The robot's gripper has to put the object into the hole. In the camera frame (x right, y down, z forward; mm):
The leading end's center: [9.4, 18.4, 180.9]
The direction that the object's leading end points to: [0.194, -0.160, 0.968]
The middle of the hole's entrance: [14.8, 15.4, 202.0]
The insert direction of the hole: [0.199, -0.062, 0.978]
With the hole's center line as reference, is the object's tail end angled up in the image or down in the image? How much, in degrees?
down, 6 degrees
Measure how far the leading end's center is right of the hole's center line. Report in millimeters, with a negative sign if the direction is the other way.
-1.1
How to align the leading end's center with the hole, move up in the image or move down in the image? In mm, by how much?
up, 1.6 mm
